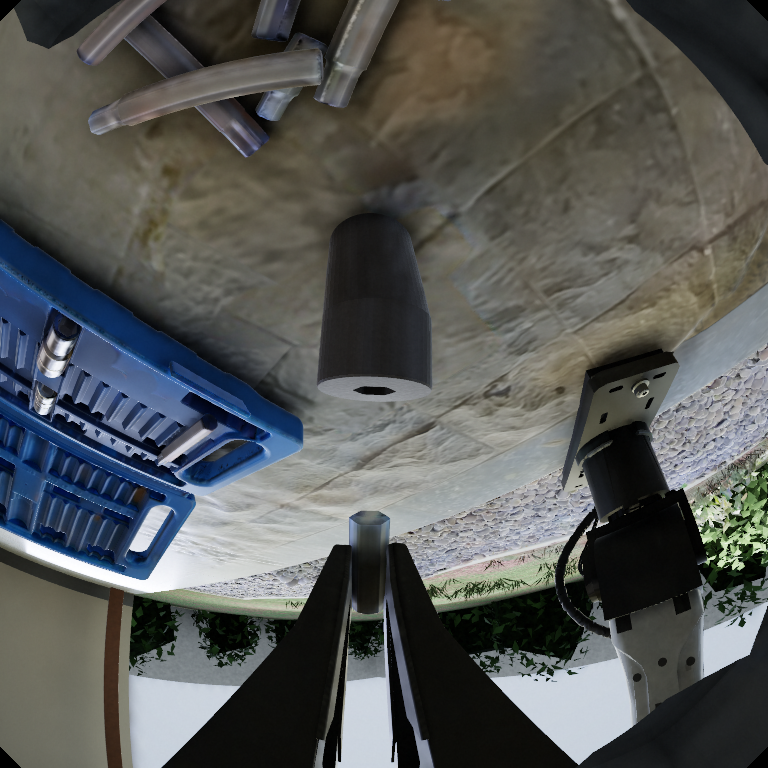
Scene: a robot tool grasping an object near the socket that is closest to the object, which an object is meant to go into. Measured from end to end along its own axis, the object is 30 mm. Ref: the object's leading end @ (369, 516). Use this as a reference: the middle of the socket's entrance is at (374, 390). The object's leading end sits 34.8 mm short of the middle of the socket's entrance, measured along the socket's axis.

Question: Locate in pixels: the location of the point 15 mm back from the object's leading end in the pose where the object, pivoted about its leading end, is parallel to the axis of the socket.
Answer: (368, 568)
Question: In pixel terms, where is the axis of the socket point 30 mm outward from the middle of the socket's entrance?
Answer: (370, 497)
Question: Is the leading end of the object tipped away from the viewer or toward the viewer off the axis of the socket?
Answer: Toward
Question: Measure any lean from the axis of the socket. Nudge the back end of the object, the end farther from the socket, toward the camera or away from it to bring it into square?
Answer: Toward the camera
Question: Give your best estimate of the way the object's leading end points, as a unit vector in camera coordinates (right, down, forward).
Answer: [0.03, -1.00, 0.00]
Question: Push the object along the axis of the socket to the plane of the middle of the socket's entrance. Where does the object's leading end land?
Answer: (373, 389)
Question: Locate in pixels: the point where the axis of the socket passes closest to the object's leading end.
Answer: (370, 515)
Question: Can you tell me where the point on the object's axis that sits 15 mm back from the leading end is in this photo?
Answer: (368, 564)
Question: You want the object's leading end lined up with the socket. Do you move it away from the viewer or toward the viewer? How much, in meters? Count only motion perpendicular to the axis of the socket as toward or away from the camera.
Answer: 0.002 m away
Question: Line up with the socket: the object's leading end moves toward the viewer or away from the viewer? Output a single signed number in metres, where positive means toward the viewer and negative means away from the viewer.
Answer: -0.002
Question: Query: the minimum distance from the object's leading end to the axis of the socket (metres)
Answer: 0.002
